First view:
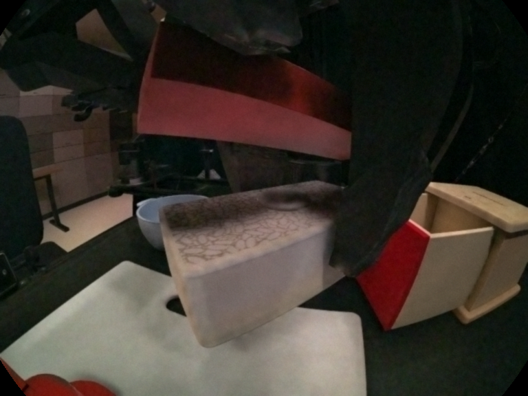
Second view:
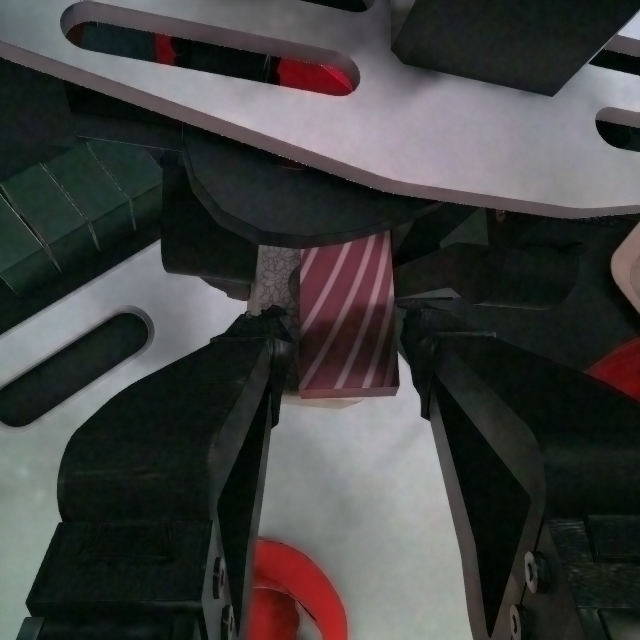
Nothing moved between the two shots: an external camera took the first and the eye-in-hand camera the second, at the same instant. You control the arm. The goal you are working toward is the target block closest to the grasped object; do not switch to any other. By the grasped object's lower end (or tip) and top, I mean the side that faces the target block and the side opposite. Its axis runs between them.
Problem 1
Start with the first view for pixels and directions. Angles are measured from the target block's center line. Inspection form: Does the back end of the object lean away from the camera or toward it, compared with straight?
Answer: The back end leans 17° away from the camera.
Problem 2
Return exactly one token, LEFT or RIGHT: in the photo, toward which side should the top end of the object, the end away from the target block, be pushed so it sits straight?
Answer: RIGHT
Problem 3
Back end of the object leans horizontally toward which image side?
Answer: Left
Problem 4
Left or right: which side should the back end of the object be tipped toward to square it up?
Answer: Right
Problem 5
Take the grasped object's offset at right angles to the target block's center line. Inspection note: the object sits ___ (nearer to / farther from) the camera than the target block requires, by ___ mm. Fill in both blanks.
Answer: Nearer to, 5 mm
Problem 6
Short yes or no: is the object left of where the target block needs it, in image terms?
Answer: No
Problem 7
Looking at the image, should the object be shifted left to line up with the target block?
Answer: Yes
